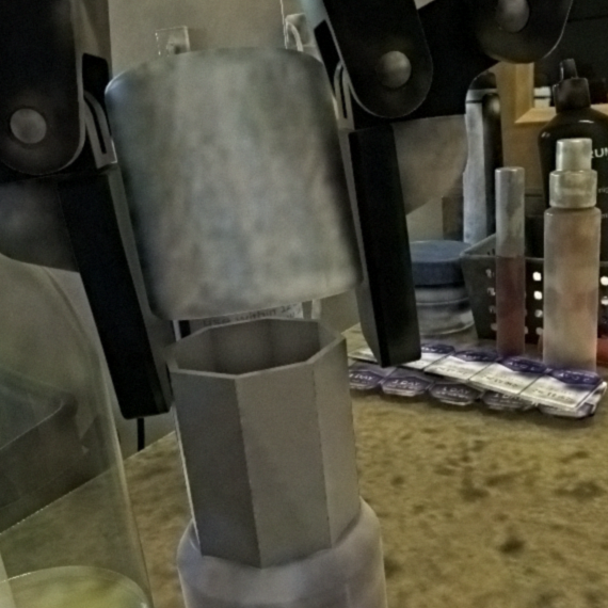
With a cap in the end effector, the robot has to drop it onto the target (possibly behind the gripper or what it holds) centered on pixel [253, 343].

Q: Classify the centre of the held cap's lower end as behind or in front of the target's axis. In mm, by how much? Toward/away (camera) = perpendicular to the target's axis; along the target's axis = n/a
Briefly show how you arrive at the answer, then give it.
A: Lower end at (262, 301), target at (253, 343)
Gap along the axis ≈ 6.0 mm
Pushed straight on, it lands at (267, 335)
Its miss has a component of 5.9 px away from the viewer
Scale that way ≈ 1.89 px/mm
Offset = 5.9 / 1.89 = 3.1 mm
So: 3.1 mm behind
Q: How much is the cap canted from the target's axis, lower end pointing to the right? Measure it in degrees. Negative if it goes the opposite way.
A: +3
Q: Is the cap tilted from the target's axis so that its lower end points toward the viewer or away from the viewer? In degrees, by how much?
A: 11 degrees toward
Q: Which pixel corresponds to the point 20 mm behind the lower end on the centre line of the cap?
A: (240, 179)
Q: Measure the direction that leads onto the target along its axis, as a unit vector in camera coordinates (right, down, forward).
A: [0.06, 0.95, 0.32]
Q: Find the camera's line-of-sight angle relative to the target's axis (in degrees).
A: 71
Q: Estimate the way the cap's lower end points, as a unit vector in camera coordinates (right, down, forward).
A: [0.15, 0.98, 0.15]
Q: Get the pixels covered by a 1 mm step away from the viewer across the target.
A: 1.9
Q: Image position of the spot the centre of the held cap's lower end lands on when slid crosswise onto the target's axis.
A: (249, 308)
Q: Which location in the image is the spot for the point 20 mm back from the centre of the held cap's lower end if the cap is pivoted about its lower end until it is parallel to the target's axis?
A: (247, 179)
